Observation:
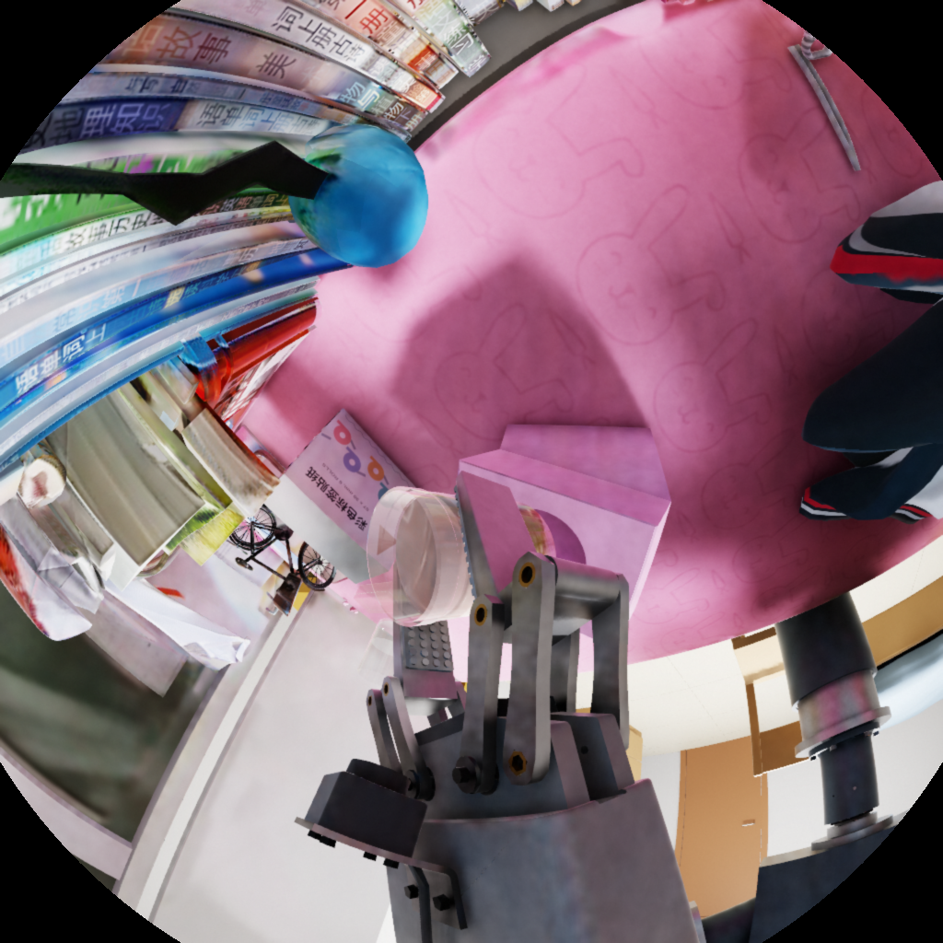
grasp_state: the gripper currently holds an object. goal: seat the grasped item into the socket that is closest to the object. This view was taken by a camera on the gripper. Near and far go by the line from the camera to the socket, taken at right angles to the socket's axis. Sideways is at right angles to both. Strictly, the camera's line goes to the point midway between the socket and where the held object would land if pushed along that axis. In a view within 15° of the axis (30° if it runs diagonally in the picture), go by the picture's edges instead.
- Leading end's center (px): (512, 553)
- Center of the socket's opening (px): (537, 555)
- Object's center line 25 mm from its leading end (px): (472, 554)
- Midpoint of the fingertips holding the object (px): (446, 530)
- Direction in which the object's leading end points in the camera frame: [0.76, 0.12, 0.63]
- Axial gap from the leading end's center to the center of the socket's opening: 26.8 mm
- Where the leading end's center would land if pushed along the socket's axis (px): (538, 535)
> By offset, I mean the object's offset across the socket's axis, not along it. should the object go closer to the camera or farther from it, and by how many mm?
farther from the camera, 8.0 mm
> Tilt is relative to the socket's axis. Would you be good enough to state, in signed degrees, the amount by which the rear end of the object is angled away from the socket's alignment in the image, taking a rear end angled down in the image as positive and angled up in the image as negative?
-21.6°
